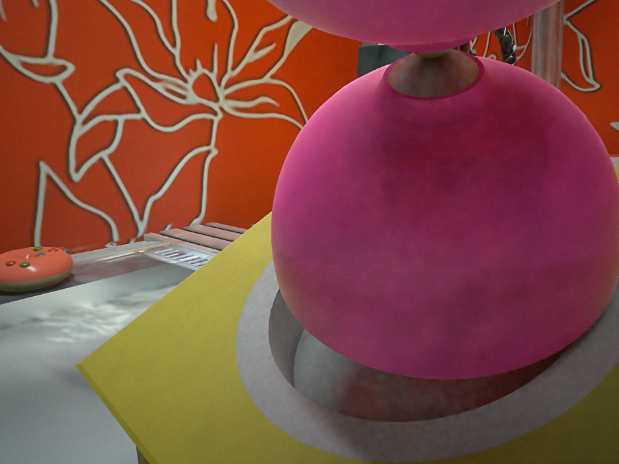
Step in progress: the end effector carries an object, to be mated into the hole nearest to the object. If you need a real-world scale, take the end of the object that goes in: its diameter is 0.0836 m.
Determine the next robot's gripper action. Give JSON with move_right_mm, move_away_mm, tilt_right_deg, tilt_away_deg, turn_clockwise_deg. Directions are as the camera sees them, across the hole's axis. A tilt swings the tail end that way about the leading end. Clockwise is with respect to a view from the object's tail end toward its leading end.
{"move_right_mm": -8.3, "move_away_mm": -1.8, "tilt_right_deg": -10, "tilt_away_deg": 8, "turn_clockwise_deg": 0}
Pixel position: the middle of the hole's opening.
(416, 286)
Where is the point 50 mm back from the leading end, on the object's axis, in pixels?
(432, 61)
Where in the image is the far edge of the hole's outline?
(392, 201)
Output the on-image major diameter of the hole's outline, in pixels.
333 px
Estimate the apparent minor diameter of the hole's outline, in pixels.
221 px
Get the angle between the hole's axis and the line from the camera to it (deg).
49°
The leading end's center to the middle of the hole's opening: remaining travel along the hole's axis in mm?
11.4 mm
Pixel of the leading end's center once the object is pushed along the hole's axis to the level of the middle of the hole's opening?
(446, 273)
